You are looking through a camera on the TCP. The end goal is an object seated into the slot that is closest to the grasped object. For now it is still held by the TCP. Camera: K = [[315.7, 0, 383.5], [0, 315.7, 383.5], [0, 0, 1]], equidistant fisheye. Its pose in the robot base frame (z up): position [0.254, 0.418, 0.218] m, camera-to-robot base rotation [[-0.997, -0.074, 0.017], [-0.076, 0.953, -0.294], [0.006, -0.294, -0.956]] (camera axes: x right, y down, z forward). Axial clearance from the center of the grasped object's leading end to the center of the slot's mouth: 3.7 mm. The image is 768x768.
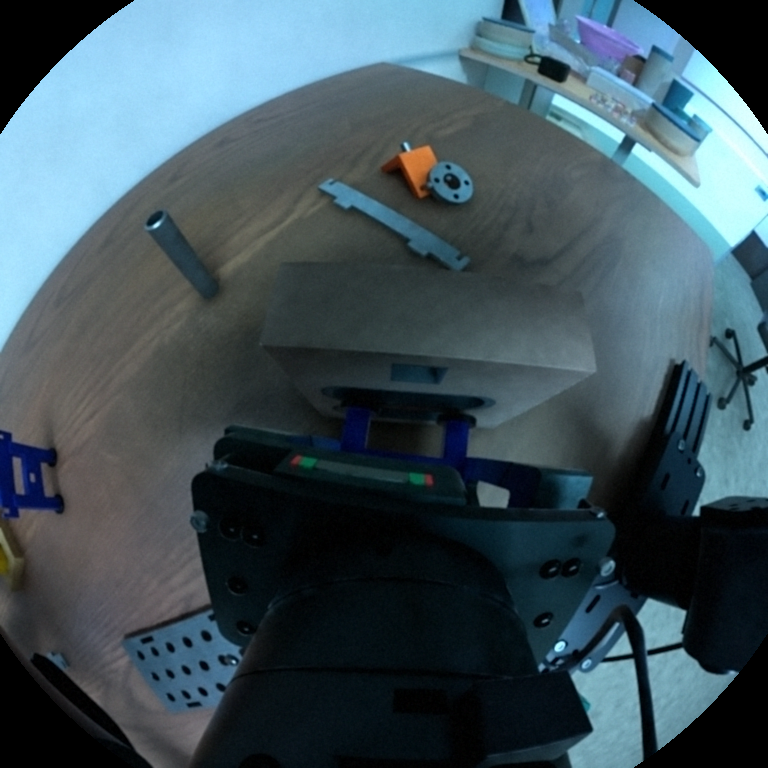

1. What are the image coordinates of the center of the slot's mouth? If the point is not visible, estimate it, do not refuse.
(409, 399)

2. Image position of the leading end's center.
(408, 411)

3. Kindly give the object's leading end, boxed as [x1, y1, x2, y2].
[340, 399, 476, 422]

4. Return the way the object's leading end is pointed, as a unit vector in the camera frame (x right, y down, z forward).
[0.14, -0.95, 0.29]

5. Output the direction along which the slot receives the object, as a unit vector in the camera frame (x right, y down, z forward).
[0.08, -0.95, 0.29]

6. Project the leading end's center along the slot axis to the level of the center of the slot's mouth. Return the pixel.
(409, 405)

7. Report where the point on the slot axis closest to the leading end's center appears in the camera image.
(408, 406)

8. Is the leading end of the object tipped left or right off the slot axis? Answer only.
right

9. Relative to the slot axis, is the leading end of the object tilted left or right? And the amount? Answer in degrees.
right, 4°

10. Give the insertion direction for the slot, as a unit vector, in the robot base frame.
[0.00, -1.00, 0.00]

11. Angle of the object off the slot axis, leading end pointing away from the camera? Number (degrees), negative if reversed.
0

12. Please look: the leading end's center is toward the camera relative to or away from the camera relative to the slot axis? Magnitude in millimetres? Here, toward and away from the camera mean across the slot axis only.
away, 12 mm

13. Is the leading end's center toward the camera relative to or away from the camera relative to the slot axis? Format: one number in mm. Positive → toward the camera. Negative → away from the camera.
-12

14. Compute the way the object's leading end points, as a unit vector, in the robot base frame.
[-0.06, -1.00, 0.00]

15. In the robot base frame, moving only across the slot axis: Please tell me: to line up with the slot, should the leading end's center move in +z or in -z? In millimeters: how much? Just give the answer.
+z, 12 mm

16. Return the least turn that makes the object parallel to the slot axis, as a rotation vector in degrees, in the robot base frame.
[0, 0, 4]

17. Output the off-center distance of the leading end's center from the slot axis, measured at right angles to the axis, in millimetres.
12 mm
